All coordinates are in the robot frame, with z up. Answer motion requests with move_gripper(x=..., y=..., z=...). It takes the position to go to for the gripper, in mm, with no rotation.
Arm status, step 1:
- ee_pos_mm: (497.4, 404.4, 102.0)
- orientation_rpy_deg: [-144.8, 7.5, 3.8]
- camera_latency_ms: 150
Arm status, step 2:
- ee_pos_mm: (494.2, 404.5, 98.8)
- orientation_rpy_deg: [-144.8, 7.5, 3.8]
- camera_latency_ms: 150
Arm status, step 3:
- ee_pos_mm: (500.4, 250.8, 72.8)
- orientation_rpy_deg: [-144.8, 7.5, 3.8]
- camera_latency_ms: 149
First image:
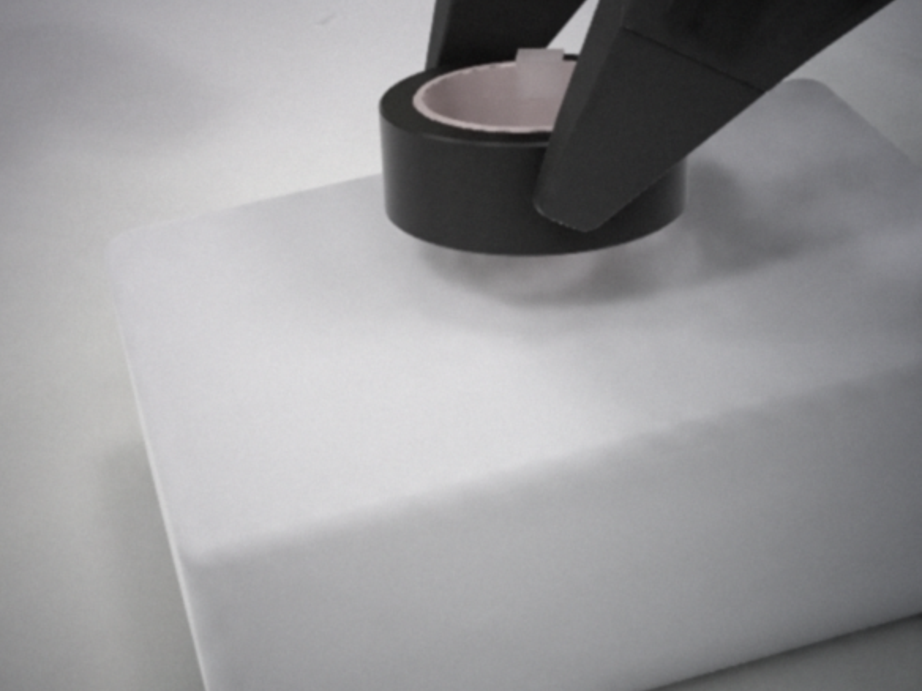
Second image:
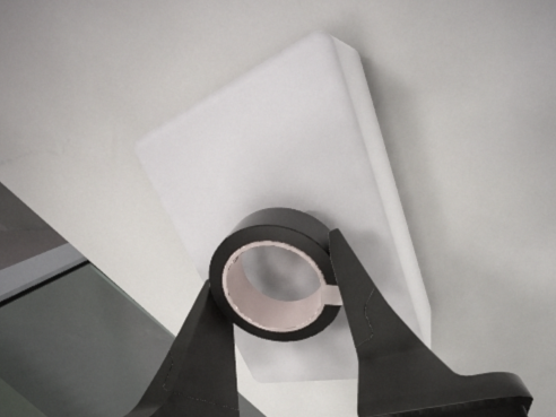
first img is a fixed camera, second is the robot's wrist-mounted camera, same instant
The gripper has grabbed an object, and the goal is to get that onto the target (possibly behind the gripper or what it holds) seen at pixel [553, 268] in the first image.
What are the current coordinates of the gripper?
(500.4, 250.8, 72.8)
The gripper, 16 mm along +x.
move_gripper(x=516.4, y=250.8, z=72.8)
